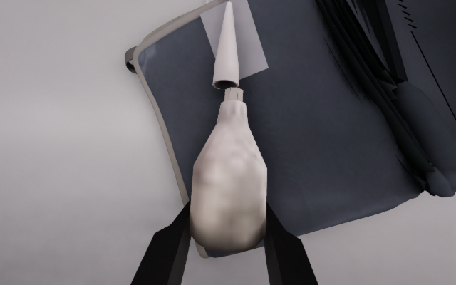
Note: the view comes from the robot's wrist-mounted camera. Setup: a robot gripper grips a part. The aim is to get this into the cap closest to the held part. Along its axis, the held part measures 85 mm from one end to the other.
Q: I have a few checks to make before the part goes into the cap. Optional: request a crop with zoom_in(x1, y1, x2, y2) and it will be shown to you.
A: zoom_in(180, 50, 280, 150)
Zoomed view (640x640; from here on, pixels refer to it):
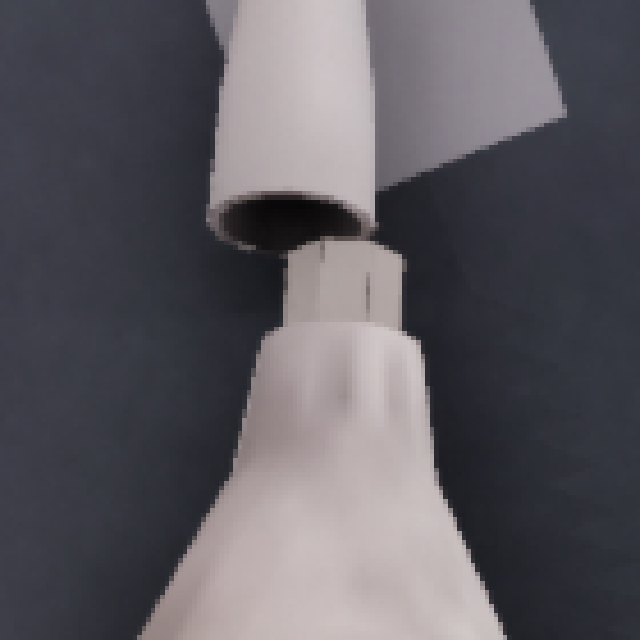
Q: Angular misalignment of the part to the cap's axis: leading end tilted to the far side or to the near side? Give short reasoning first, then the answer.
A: If it were straight, the part would be seen about 70° from end-on
It's seen about 66° from end-on
Its tail end leans 70 - 66 = 4° to the near side, so its leading end points to the far side
=> Far side
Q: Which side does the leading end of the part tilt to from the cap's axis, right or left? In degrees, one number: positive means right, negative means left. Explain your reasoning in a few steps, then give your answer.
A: Leading end at (345, 264)
30 mm back along its center line: (330, 563)
If it were straight, that would be at (332, 565)
The difference has a component of 3.3 px left
At about 10.37 px/mm, that's 3.3 / 10.37 = 0.3 mm
Its tail end leans asin(0.3 / 30) = 1° that way, so its leading end points right
=> +1
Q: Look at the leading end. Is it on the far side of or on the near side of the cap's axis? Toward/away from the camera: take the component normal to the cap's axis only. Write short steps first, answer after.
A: Leading end at (345, 264), cap at (291, 226)
Gap along the axis ≈ 1.6 mm
Pushed straight in, it lands at (345, 248)
Its miss has a component of 20.0 px to the far side
Scale that way ≈ 4.05 px/mm
Offset = 20.0 / 4.05 = 4.9 mm
=> Far side
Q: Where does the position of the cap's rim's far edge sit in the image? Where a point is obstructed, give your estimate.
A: (292, 253)
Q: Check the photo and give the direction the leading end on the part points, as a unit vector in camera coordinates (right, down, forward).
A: [0.05, -0.99, 0.10]
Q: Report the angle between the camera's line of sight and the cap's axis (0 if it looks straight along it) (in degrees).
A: 68 degrees
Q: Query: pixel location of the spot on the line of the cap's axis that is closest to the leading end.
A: (290, 243)
